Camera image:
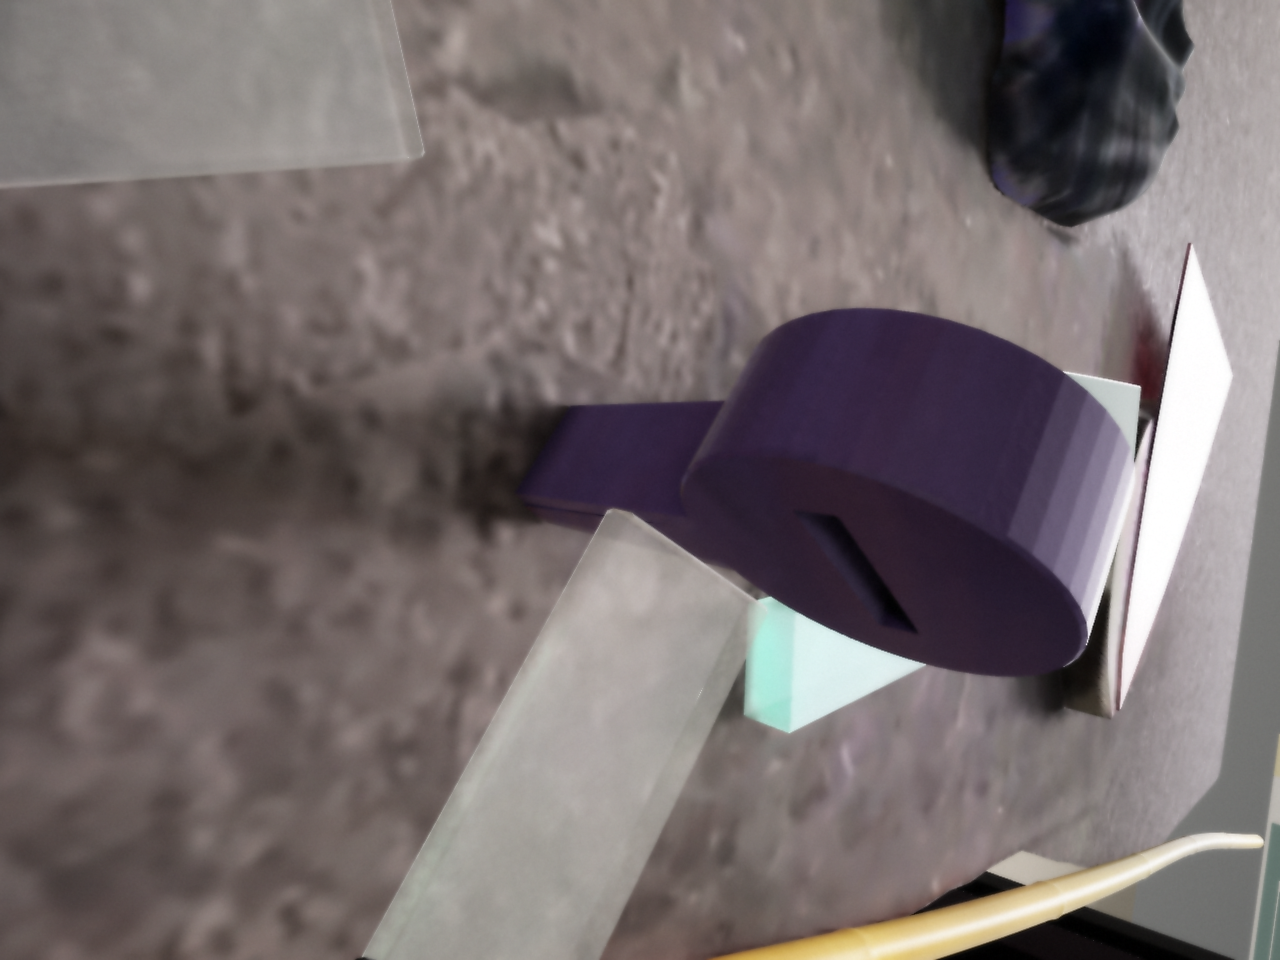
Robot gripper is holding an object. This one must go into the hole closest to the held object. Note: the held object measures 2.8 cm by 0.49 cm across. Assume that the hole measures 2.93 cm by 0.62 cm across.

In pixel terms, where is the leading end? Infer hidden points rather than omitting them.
(694, 560)

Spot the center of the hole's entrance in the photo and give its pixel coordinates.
(860, 576)

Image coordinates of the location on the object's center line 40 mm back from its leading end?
(541, 854)

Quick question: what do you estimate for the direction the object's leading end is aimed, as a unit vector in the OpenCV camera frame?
[0.47, -0.86, 0.21]

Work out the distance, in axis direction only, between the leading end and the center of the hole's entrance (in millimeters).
7.7 mm

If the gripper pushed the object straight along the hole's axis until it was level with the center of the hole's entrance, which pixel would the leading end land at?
(719, 511)

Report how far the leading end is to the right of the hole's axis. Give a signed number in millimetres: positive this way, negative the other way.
-19.9

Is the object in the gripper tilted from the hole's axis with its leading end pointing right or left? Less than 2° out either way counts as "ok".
ok

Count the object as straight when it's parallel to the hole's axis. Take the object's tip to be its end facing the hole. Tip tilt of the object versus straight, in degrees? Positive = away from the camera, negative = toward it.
-8.8°

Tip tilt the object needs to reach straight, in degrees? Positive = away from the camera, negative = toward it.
+8.8°

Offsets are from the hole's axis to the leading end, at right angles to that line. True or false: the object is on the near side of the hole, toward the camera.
False

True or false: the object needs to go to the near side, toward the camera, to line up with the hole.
True

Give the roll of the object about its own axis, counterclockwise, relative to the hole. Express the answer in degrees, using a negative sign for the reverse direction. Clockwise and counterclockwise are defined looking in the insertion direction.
+9.0
